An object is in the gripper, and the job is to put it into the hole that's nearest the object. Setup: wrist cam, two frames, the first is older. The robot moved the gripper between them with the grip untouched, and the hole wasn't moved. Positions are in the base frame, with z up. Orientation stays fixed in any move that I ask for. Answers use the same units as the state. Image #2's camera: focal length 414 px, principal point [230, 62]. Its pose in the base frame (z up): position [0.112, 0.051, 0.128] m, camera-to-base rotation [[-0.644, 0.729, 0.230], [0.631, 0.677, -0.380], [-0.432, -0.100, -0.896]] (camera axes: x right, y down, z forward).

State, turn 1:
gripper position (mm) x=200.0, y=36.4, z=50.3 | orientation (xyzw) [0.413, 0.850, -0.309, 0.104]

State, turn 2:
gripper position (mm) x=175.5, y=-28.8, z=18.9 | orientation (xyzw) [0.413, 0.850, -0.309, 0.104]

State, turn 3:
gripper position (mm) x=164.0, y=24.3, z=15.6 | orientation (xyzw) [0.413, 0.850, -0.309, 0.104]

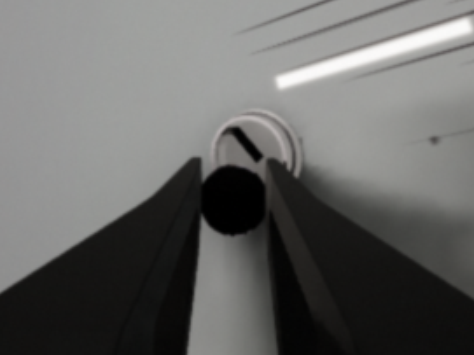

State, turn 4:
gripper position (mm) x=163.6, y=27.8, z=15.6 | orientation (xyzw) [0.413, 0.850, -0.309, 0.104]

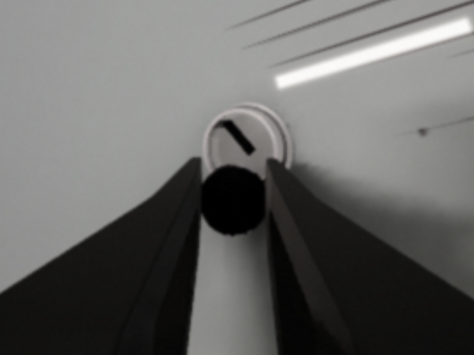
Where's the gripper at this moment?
x=163.6, y=27.8, z=15.6
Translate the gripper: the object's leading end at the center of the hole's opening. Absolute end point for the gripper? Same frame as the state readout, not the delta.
x=154.3, y=17.8, z=11.0
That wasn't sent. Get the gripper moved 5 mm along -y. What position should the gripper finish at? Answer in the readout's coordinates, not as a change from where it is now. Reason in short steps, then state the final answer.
Now at x=163.6, y=27.8, z=15.6
Move by x=0.0, y=-5.0, z=0.0
x: 163.6 + 0.0 = 163.6
y: 27.8 - 5.0 = 22.8
z: 15.6 + 0.0 = 15.6
Final answer: x=163.6, y=22.8, z=15.6
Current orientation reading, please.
[0.413, 0.850, -0.309, 0.104]
